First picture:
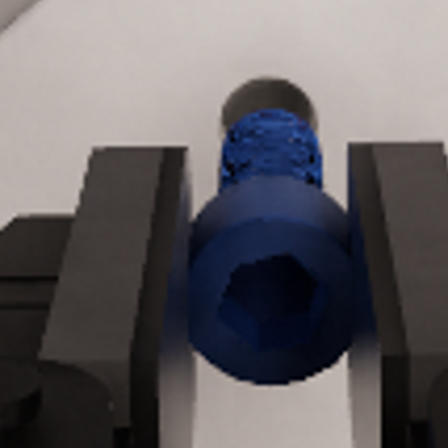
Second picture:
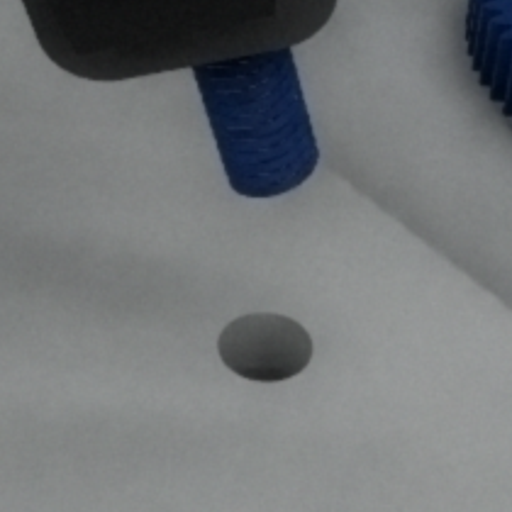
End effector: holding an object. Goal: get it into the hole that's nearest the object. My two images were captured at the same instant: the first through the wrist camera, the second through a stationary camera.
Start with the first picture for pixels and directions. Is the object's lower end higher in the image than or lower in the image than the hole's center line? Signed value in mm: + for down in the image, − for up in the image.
+0.2

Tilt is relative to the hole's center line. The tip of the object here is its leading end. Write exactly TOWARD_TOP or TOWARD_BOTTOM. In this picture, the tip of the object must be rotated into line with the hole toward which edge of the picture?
TOWARD_BOTTOM

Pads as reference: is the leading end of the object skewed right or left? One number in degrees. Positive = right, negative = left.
+1
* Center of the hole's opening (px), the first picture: (268, 126)
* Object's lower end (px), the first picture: (270, 154)
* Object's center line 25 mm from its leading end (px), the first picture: (267, 284)
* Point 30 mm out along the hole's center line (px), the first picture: (271, 160)
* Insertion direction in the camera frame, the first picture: [-0.04, 0.02, 1.00]
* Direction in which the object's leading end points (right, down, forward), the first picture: [-0.02, -0.25, 0.97]
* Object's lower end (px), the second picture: (273, 166)
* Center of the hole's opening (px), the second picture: (265, 345)
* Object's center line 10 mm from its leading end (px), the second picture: (245, 76)
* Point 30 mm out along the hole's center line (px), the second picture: (278, 104)
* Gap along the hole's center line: 23.1 mm
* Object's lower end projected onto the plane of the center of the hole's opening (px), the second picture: (263, 345)
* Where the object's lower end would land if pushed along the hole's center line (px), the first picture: (268, 128)
